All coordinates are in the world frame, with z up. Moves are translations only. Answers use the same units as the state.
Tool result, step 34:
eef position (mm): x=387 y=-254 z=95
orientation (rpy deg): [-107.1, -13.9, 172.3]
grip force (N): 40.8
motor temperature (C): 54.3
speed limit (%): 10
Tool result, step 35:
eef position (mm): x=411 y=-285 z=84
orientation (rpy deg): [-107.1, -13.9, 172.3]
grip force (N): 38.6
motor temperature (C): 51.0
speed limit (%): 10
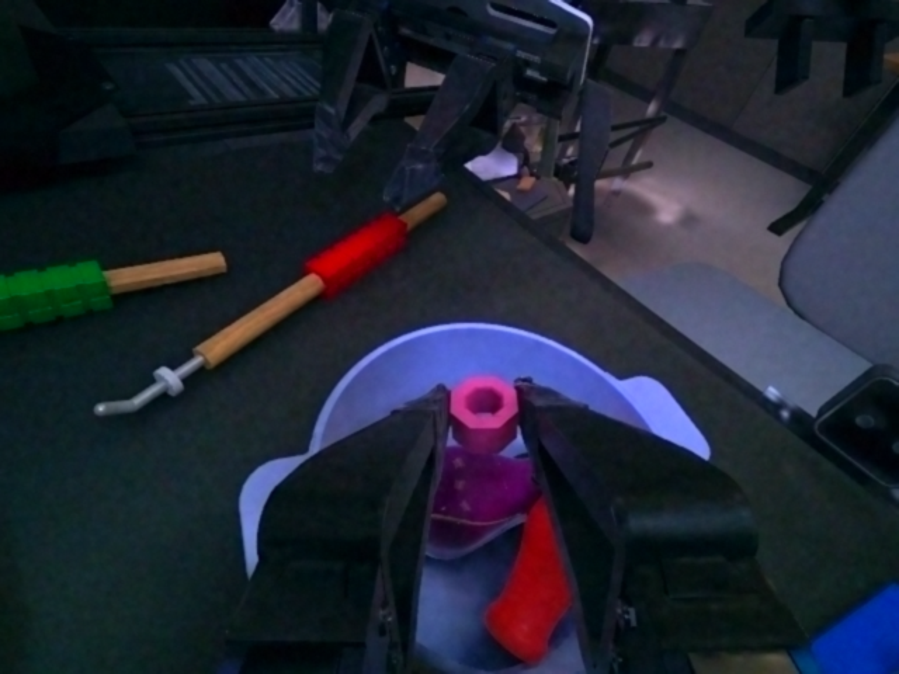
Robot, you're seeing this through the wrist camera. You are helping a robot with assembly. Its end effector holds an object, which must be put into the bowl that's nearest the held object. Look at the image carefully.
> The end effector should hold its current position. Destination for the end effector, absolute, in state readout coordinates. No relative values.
x=411 y=-285 z=84
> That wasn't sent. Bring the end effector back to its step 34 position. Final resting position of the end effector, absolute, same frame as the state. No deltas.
x=387 y=-254 z=95
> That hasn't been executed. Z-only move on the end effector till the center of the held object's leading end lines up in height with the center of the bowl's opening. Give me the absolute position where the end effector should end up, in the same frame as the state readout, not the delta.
x=411 y=-285 z=78
